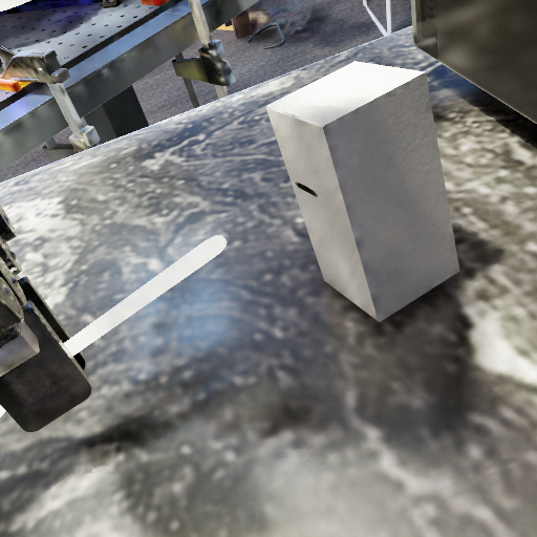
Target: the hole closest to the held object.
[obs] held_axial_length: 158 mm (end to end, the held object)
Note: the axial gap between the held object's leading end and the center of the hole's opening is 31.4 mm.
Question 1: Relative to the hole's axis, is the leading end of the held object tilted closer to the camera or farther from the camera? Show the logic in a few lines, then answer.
If it were straight, the held object would be seen about 79° from end-on
It's seen about 82° from end-on
Its rear end leans 82 - 79 = 3° farther from the camera, so its leading end points closer to the camera
=> Closer
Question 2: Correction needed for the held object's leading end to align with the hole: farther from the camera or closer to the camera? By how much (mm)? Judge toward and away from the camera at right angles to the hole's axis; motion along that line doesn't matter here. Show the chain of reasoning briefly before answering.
Leading end at (224, 237), hole at (305, 188)
Gap along the axis ≈ 31.4 mm
Pushed straight in, it lands at (302, 194)
Its miss has a component of 5.5 px farther from the camera
Scale that way ≈ 1.02 px/mm
Offset = 5.5 / 1.02 = 5.4 mm
=> 5.4 mm closer
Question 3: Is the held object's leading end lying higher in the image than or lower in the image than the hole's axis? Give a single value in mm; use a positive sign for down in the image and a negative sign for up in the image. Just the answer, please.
1.1
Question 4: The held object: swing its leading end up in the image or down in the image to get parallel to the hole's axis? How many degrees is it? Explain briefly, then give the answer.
Leading end at (224, 237)
50 mm back along its center line: (97, 330)
If it were straight, that would be at (86, 314)
The difference has a component of 19.6 px down in the image
At about 3.19 px/mm, that's 19.6 / 3.19 = 6.1 mm
Its rear end leans asin(6.1 / 50) = 7° that way, so its leading end points up in the image
=> 7 deg down
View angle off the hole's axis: 70 deg
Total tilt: 8 deg
